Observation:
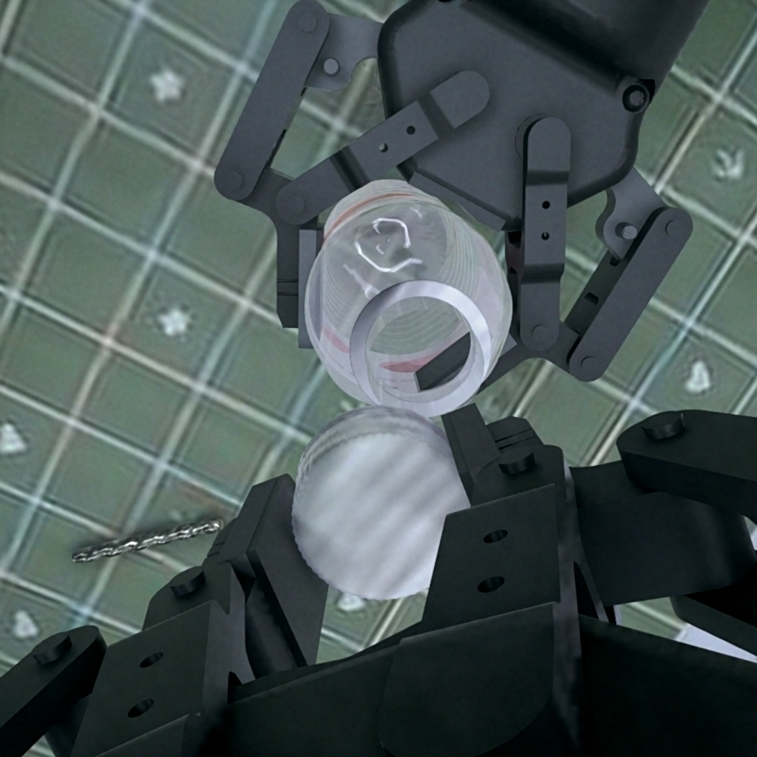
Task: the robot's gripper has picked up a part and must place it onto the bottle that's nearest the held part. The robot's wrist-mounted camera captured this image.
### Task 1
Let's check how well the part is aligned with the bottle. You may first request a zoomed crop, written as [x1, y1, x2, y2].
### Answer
[170, 240, 590, 660]
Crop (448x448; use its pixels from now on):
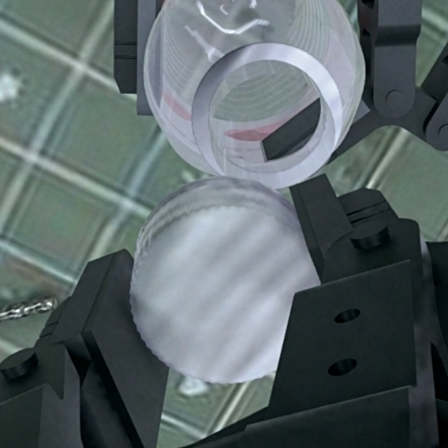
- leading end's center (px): [224, 259]
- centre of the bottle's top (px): [267, 118]
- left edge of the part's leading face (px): [136, 274]
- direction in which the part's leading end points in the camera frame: [-0.03, -0.28, 0.96]
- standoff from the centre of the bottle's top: 43.6 mm
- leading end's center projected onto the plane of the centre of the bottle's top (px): [218, 180]
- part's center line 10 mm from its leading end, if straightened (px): [226, 284]

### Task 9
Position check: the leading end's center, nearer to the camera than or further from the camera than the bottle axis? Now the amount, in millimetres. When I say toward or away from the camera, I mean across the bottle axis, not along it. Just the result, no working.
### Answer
12.2 mm further

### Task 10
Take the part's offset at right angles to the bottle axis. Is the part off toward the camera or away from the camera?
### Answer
away from the camera

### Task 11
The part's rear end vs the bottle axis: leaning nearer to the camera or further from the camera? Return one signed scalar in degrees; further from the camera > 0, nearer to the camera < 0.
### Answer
0
